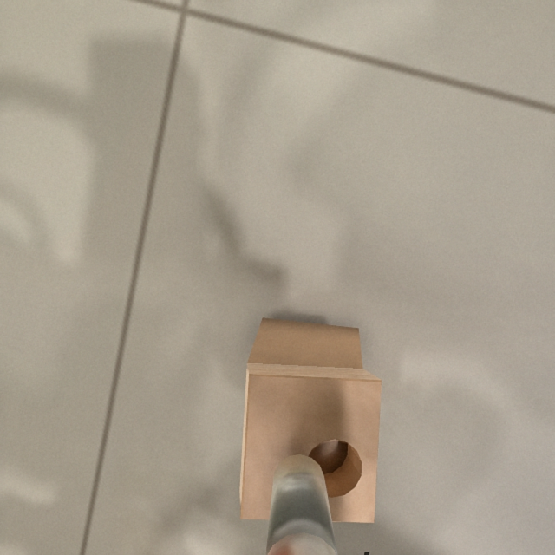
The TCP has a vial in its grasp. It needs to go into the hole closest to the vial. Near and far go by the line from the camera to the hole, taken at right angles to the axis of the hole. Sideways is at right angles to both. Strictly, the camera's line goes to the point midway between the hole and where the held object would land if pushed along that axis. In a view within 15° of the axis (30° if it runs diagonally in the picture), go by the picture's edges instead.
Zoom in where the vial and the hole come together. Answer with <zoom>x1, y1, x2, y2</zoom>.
<zoom>170, 325, 400, 555</zoom>
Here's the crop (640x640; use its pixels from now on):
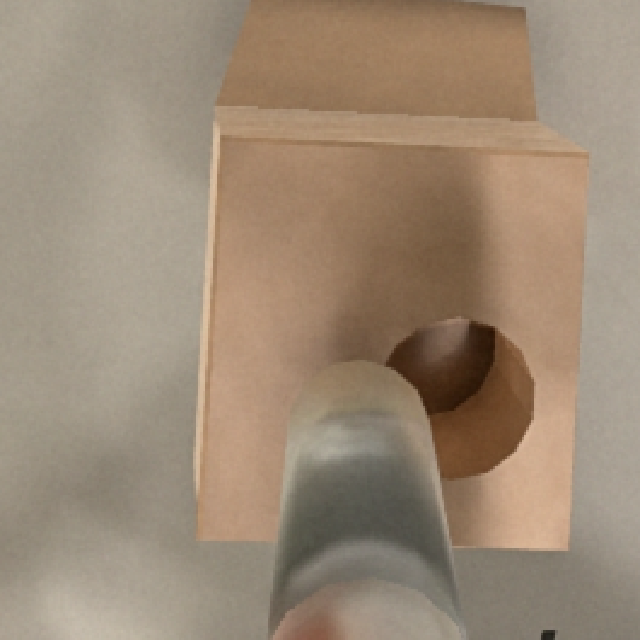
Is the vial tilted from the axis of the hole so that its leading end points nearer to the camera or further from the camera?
Further
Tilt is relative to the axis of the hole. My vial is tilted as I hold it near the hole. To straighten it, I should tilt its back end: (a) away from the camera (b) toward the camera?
a
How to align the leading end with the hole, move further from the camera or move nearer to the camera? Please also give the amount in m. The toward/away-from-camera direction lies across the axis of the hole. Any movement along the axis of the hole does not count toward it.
0.0065 m further
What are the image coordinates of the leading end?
[358, 428]
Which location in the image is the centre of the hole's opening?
[455, 398]
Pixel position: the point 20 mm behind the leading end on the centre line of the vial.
[361, 501]
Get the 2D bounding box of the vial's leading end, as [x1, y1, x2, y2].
[289, 356, 427, 500]
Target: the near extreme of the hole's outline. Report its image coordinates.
[422, 325]
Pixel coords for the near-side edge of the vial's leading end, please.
[329, 362]
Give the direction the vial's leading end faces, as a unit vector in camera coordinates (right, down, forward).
[0.03, 0.02, 1.00]
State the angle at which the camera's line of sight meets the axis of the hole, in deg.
20
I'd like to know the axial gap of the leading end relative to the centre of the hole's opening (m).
0.0137
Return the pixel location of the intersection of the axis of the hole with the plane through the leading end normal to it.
[478, 440]
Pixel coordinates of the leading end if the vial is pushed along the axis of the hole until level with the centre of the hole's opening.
[344, 387]
